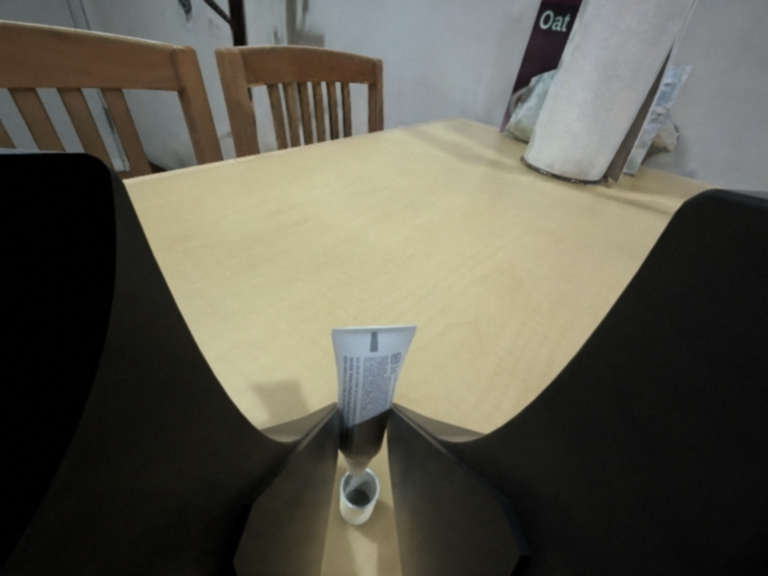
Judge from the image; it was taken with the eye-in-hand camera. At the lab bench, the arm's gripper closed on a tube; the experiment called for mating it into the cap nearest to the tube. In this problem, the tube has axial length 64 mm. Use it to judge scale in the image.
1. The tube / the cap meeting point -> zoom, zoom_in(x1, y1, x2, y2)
zoom_in(290, 390, 440, 540)
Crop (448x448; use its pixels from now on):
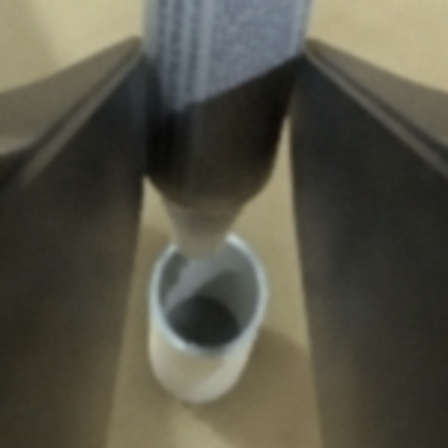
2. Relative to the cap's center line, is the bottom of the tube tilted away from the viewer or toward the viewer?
Toward
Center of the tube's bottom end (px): (198,237)
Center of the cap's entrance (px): (209,290)
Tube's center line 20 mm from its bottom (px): (213,127)
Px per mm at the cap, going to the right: 7.8
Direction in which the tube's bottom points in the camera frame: [-0.12, 0.88, 0.46]
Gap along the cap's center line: 9.0 mm
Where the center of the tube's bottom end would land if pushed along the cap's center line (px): (193,268)
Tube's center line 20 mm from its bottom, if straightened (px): (213,156)
